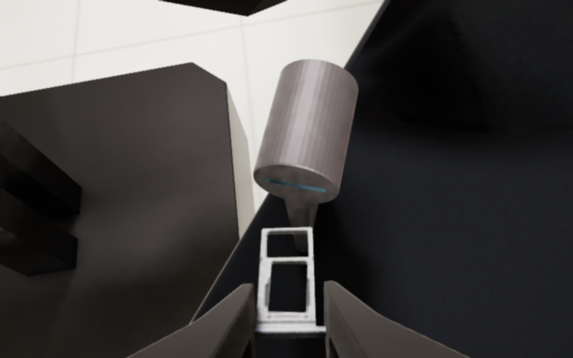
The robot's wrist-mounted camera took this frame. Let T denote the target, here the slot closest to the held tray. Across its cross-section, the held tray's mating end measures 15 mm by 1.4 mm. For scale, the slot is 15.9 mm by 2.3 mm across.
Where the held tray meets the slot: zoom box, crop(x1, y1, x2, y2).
crop(170, 118, 410, 358)
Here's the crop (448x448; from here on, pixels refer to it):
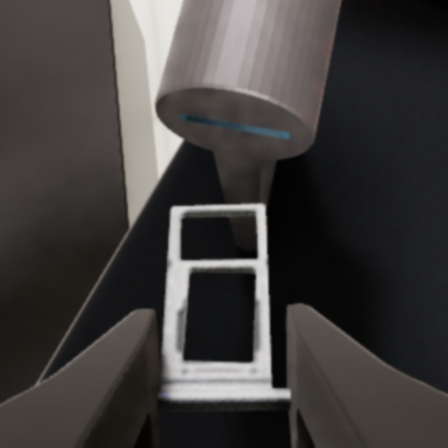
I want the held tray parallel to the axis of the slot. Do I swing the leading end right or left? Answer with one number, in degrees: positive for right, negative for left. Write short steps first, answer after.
Leading end at (218, 206)
30 mm back along its center line: (218, 388)
If it were straight, that would be at (172, 402)
The difference has a component of 40.0 px right
At about 7.25 px/mm, that's 40.0 / 7.25 = 5.5 mm
Its tail end leans asin(5.5 / 30) = 11° that way, so its leading end points left
=> 11
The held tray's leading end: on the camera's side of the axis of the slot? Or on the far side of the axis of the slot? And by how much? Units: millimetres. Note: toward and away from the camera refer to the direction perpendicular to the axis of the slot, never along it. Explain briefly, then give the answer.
Leading end at (218, 206), slot at (233, 126)
Gap along the axis ≈ 14.0 mm
Pushed straight in, it lands at (236, 125)
Its miss has a component of 1.1 px towards the camera
Scale that way ≈ 2.46 px/mm
Offset = 1.1 / 2.46 = 0.4 mm
=> Camera's side, 0.4 mm
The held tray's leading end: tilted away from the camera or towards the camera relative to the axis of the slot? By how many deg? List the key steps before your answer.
If it were straight, the held tray would be seen about 72° from end-on
It's seen about 54° from end-on
Its tail end leans 72 - 54 = 18° towards the camera, so its leading end points away from the camera
=> Away, 18 degrees
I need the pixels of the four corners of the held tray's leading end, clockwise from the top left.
(170, 204), (265, 203), (265, 207), (171, 209)
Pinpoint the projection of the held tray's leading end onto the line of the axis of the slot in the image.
(214, 206)
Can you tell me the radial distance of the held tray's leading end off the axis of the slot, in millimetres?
0.7 mm
